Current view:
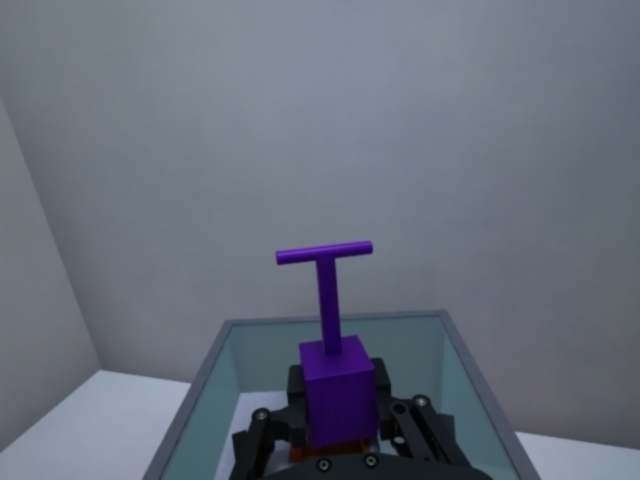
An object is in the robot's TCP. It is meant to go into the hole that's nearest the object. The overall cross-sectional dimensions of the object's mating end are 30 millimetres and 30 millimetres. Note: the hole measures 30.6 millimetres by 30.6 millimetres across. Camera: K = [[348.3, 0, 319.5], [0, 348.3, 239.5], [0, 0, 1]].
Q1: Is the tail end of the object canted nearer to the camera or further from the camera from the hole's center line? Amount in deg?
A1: Further, 7°

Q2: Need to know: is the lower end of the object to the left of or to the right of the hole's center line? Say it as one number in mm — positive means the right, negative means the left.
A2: 5

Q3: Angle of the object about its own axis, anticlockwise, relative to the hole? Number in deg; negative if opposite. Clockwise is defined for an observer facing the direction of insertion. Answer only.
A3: 10

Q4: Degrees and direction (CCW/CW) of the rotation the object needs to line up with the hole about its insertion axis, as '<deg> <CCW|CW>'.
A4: 10 CW

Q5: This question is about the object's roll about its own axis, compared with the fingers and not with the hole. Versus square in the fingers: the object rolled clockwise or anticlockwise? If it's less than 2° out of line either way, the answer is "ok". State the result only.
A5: Anticlockwise
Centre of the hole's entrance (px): (329, 426)
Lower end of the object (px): (338, 418)
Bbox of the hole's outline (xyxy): [295, 400, 363, 456]
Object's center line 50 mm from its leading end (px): (331, 322)
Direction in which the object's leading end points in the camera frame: [0.08, 0.97, 0.23]
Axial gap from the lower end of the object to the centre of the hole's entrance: 5 mm
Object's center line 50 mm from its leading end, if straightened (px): (331, 330)
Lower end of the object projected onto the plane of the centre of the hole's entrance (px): (339, 425)
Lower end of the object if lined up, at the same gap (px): (328, 419)
